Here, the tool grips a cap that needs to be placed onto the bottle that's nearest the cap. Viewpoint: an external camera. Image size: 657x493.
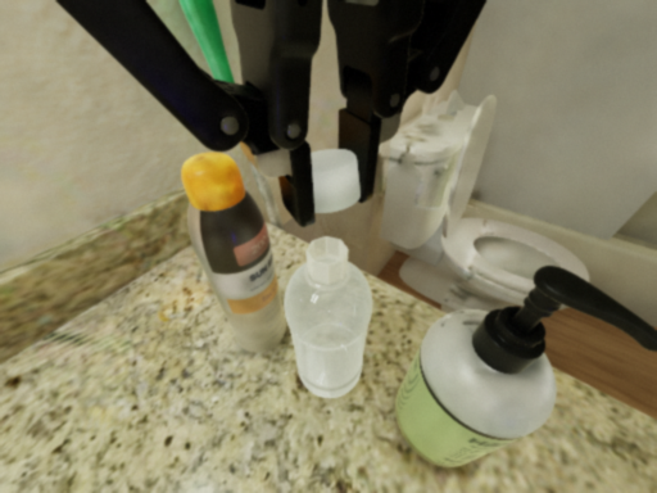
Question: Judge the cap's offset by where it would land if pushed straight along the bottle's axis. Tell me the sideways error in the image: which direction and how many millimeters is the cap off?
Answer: Right, 2.0 mm
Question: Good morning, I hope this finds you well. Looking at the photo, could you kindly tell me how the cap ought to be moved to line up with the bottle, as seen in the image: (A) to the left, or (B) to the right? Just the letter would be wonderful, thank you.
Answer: A
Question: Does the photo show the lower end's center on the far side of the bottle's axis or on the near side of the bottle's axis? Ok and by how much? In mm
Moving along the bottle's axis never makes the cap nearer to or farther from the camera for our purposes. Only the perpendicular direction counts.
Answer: 0.3 mm to the far side
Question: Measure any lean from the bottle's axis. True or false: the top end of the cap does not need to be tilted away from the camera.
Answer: True
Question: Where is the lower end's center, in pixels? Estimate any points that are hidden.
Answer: (329, 198)
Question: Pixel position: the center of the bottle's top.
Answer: (326, 250)
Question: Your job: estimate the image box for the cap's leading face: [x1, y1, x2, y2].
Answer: [299, 185, 360, 213]
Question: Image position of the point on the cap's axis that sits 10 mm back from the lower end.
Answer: (326, 178)
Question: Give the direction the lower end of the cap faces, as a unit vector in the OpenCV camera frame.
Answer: [0.15, 0.81, 0.57]
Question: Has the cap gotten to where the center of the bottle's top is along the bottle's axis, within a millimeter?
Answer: No
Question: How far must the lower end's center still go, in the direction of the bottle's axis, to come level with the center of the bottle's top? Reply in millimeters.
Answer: 33.7 mm
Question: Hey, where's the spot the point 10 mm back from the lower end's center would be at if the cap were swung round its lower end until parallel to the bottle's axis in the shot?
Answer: (329, 179)
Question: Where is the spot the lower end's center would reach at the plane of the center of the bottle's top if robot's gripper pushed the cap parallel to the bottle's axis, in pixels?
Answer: (330, 249)
